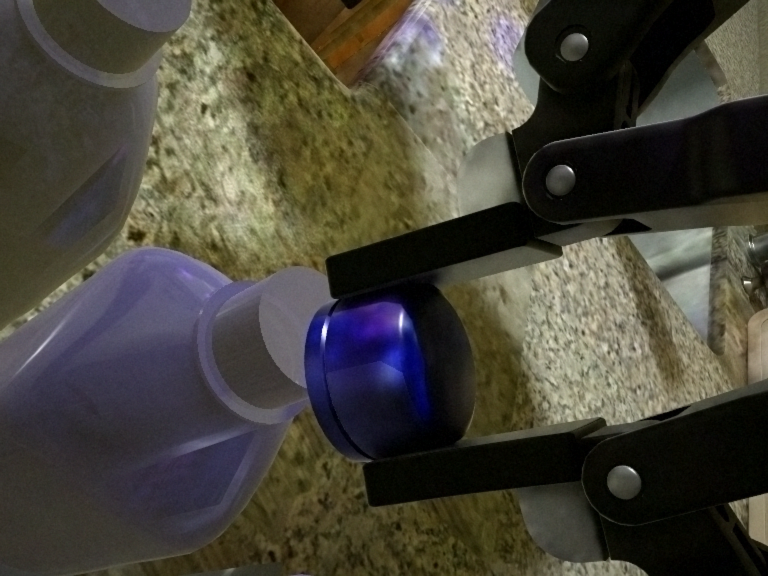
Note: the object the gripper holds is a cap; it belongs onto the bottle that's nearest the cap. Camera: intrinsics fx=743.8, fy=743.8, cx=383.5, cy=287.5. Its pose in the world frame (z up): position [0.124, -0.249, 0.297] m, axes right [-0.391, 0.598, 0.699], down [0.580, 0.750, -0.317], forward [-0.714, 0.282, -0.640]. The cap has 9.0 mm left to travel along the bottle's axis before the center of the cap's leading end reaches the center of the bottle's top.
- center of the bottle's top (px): (312,327)
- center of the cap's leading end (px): (354,378)
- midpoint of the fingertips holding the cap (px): (370,375)
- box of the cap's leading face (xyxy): [304, 298, 397, 462]
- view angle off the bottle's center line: 44°
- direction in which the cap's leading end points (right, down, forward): [-0.85, 0.24, 0.48]
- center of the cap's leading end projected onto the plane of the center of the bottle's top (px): (323,389)

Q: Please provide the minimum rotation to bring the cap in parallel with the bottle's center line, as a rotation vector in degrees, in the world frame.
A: [11, 7, 0]

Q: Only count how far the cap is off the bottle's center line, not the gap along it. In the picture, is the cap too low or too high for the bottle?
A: It's too low in the picture.

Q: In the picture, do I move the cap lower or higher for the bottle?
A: Move it higher in the picture.

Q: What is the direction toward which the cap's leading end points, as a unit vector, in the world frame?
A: [0.13, -0.19, -0.97]

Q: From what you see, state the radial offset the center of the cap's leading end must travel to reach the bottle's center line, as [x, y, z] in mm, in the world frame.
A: [-8.5, -9.5, 0.0]

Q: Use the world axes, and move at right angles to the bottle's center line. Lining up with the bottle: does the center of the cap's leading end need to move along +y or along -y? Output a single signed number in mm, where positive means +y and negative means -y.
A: -9.5

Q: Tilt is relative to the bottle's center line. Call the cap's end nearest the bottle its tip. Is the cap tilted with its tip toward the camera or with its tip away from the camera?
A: It's tilted 11° with its tip toward the camera.

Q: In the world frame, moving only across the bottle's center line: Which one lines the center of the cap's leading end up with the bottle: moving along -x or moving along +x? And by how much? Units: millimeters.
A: -x, 8.5 mm

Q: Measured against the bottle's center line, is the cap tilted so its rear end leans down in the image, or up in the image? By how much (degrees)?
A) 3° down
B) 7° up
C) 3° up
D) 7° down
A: D

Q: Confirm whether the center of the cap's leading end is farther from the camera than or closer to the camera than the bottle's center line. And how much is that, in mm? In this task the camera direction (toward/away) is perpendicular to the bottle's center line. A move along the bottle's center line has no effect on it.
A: closer, 3.6 mm

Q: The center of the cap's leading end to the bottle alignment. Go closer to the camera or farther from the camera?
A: farther
